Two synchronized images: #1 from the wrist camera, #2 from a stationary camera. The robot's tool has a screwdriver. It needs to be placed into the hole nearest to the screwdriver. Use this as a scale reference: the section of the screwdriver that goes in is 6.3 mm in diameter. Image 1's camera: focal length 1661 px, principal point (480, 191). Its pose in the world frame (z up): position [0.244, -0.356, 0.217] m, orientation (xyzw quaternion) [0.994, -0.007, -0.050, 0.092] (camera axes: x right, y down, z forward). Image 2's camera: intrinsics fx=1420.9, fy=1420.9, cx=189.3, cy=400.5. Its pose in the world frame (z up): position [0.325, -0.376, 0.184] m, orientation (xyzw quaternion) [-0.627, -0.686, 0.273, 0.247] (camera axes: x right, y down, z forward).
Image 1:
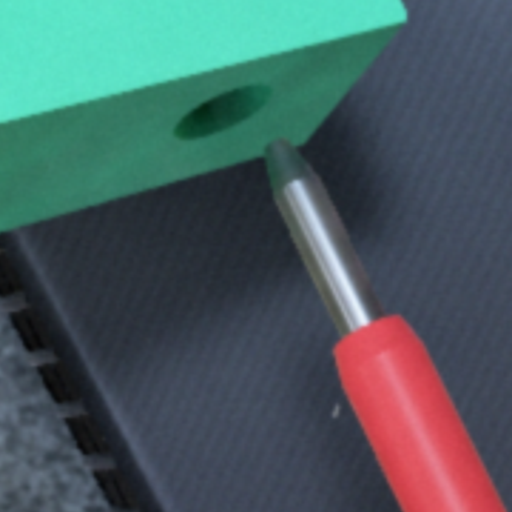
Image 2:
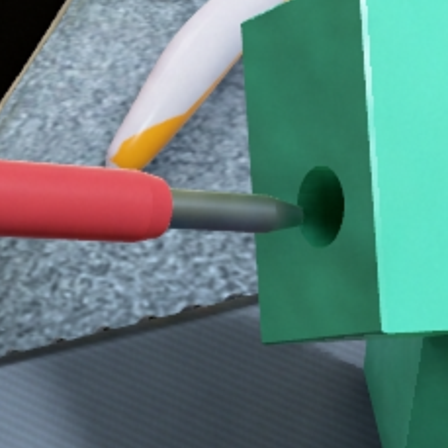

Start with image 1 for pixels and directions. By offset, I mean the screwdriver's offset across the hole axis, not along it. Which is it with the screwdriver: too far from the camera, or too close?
Too close to the camera, 2 mm.
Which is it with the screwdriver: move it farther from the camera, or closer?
Move it farther from the camera, 2 mm.
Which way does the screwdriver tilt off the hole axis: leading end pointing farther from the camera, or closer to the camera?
Farther
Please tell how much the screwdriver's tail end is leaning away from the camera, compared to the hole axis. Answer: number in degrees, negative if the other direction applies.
-4.5
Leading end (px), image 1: (275, 144)
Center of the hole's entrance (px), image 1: (223, 112)
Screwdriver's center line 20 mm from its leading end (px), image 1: (388, 375)
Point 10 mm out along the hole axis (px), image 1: (278, 225)
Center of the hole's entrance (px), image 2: (320, 207)
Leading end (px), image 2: (298, 216)
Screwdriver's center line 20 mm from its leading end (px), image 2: (124, 205)
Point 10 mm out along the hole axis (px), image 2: (236, 206)
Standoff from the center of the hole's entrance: 5 mm
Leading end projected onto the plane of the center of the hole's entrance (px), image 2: (336, 216)
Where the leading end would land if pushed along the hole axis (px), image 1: (249, 92)
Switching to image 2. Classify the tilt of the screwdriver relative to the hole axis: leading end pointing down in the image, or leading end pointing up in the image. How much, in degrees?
2.8° down
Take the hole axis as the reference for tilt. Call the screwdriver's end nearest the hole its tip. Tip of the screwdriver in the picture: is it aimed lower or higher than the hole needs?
lower
